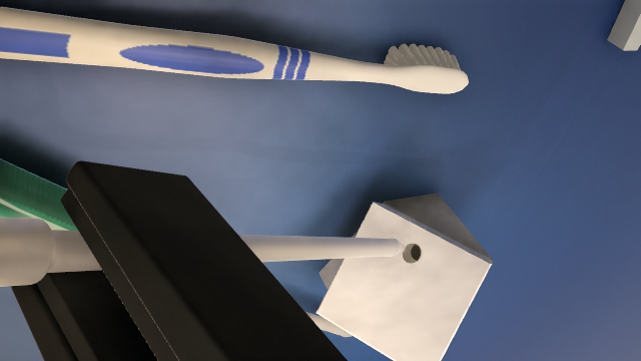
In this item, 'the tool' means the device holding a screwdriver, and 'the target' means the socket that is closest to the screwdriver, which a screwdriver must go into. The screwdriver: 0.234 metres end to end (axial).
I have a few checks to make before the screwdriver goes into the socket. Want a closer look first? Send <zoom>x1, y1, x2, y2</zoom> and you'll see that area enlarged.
<zoom>350, 190, 460, 300</zoom>
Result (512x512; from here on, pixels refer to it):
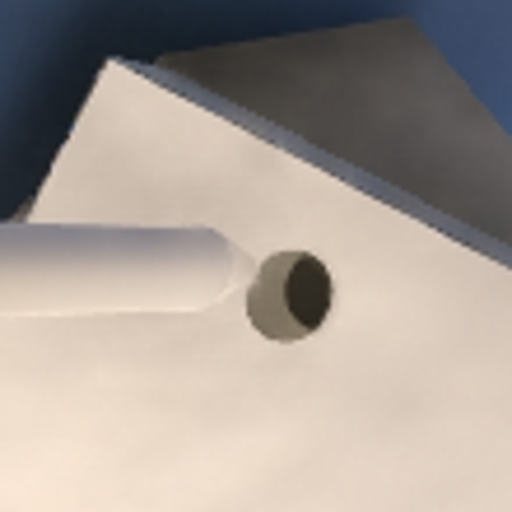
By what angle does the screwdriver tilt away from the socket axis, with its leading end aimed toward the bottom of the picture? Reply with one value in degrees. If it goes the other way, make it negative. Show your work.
Leading end at (246, 268)
30 mm back along its center line: (78, 267)
If it were straight, that would be at (167, 279)
The difference has a component of 10.4 px toward the top of the picture
At about 15.3 px/mm, that's 10.4 / 15.3 = 0.7 mm
Its tail end leans asin(0.7 / 30) = 1° that way, so its leading end points toward the bottom of the picture
=> 1
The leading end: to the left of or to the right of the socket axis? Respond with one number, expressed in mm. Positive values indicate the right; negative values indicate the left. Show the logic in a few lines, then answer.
Leading end at (246, 268), socket at (288, 296)
Gap along the axis ≈ 6.8 mm
Pushed straight in, it lands at (261, 266)
Its miss has a component of 26.8 px to the left
Scale that way ≈ 12.77 px/mm
Offset = 26.8 / 12.77 = 2.1 mm
=> -2.1
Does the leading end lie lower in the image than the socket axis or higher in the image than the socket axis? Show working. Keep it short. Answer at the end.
Leading end at (246, 268), socket at (288, 296)
Gap along the axis ≈ 6.8 mm
Pushed straight in, it lands at (261, 266)
Its miss has a component of 29.7 px toward the top of the picture
Scale that way ≈ 12.88 px/mm
Offset = 29.7 / 12.88 = 2.3 mm
=> higher
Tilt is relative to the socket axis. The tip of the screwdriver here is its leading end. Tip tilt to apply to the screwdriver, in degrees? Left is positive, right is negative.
+12°
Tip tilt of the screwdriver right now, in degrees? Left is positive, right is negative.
-12°
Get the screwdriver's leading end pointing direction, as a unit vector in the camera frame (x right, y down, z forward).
[0.50, 0.10, 0.86]
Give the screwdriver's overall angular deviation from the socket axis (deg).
12°
